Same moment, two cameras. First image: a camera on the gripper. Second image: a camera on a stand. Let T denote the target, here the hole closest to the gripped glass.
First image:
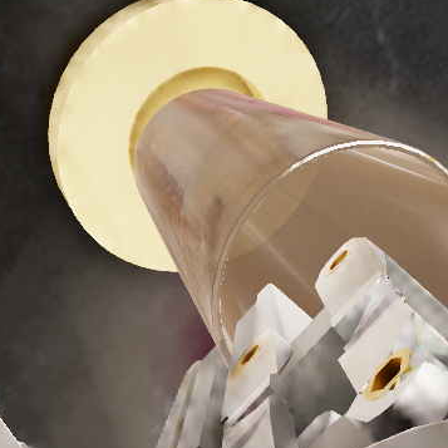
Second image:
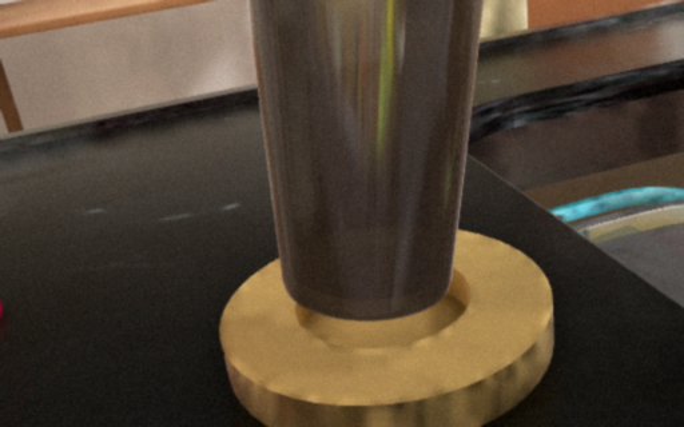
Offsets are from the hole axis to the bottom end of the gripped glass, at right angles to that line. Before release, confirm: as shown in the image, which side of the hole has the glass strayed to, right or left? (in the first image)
Left
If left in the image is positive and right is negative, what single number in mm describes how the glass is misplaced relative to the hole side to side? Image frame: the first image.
+1 mm
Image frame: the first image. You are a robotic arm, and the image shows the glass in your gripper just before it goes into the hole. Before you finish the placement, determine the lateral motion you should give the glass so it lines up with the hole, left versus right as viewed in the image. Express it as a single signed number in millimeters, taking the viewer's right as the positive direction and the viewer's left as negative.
+1 mm
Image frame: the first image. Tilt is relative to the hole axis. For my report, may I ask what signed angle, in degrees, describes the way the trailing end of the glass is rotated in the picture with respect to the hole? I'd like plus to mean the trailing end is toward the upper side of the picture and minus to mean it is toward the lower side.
+5°
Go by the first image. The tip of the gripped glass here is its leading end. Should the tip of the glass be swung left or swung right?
It should be swung left.
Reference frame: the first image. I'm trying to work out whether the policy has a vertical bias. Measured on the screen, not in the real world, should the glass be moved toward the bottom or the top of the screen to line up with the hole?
Top
